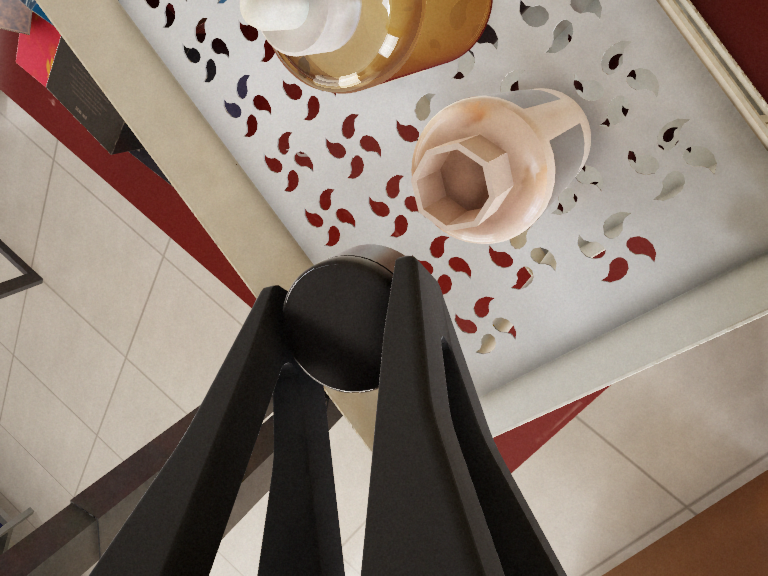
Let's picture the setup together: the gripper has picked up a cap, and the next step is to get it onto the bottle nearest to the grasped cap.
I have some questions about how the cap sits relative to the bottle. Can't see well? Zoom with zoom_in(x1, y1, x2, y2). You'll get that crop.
zoom_in(180, 0, 570, 390)
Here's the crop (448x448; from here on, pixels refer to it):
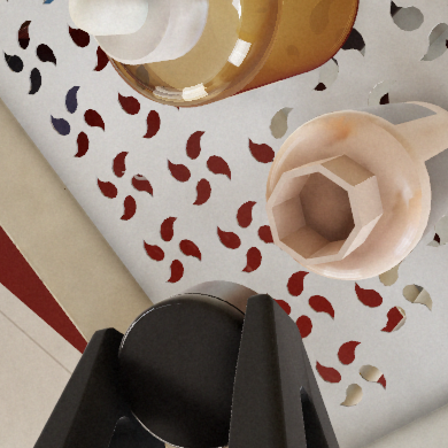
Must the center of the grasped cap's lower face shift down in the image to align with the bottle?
no
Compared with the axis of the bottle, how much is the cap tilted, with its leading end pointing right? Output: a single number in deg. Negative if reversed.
-8
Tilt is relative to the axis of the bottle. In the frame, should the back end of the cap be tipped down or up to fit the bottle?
down
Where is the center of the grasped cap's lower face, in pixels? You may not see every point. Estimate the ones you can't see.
[222, 349]
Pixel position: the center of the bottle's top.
[311, 216]
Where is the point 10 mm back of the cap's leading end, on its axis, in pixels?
[203, 365]
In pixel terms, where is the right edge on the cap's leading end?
[291, 360]
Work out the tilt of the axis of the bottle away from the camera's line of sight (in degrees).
24
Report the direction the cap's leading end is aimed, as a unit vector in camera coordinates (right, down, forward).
[0.32, -0.24, 0.92]
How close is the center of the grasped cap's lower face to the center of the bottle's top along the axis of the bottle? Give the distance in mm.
30 mm
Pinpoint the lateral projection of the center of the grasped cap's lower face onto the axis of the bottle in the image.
[251, 253]
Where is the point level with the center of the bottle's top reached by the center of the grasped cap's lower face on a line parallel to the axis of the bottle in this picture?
[284, 299]
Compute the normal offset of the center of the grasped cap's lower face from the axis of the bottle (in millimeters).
20
